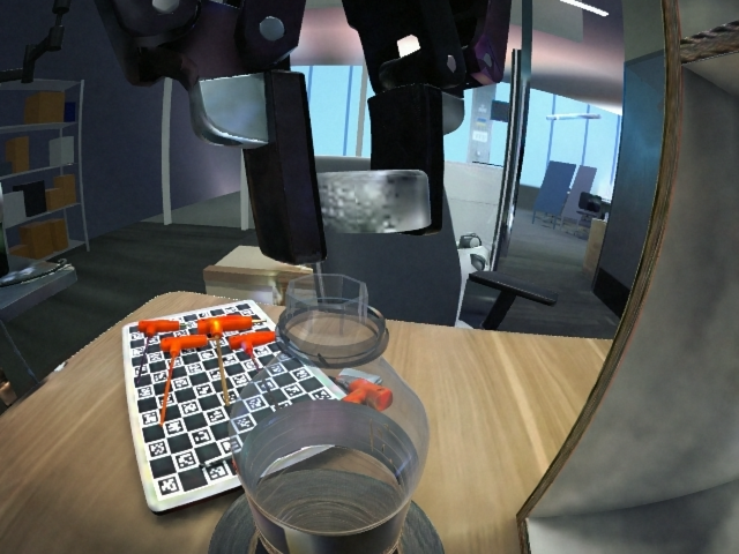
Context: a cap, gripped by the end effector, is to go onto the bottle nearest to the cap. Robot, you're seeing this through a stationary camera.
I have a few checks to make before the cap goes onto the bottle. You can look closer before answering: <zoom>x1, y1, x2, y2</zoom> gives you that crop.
<zoom>220, 140, 470, 390</zoom>
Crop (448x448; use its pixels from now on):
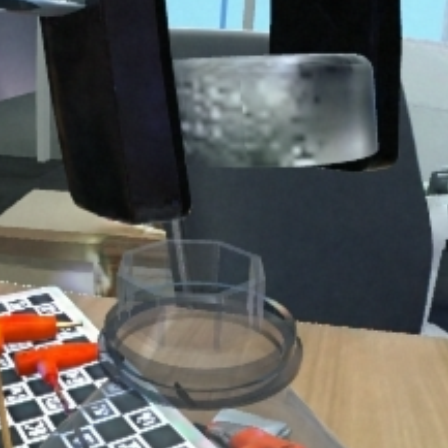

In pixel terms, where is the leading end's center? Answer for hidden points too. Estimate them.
(269, 148)

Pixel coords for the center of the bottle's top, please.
(190, 265)

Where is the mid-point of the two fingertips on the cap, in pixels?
(240, 187)

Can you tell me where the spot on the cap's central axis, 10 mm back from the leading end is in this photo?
(267, 66)

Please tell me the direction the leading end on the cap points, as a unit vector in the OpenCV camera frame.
[0.03, 0.95, 0.31]

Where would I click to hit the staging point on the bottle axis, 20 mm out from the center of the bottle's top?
(196, 122)

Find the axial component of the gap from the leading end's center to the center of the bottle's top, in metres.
0.018 m

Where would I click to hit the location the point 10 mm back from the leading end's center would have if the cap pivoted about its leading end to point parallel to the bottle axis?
(276, 67)

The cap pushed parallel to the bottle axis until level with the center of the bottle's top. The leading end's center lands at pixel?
(258, 282)

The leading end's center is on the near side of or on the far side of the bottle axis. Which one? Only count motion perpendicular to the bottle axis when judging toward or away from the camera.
near side

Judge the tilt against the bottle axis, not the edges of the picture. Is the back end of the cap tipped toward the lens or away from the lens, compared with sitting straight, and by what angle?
Away from the lens, 3°

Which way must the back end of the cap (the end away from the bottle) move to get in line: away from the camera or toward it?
Toward it

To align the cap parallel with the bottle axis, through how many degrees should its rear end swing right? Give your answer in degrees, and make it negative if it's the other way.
6

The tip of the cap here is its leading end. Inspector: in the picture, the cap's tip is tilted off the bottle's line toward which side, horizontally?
Right
